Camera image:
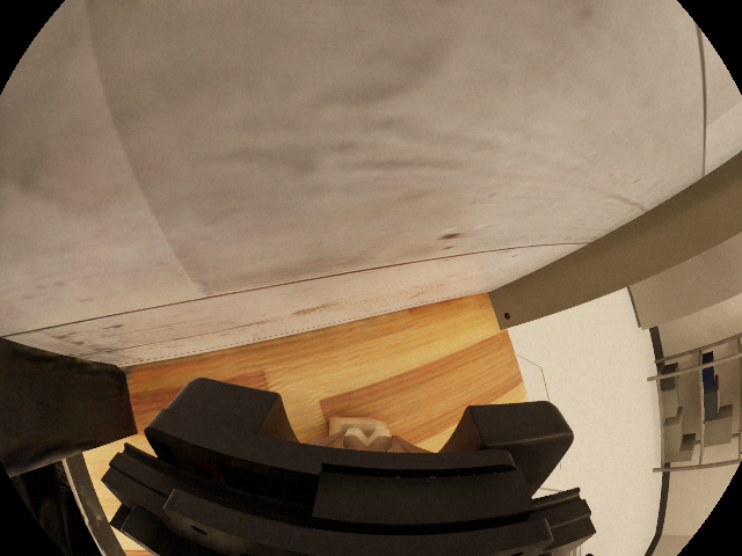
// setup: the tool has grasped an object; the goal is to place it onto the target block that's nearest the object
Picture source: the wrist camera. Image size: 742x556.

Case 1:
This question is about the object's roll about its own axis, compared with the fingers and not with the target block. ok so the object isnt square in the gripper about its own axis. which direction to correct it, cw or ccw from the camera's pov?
cw
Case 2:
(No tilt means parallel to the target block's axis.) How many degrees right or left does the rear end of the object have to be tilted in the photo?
22° right.
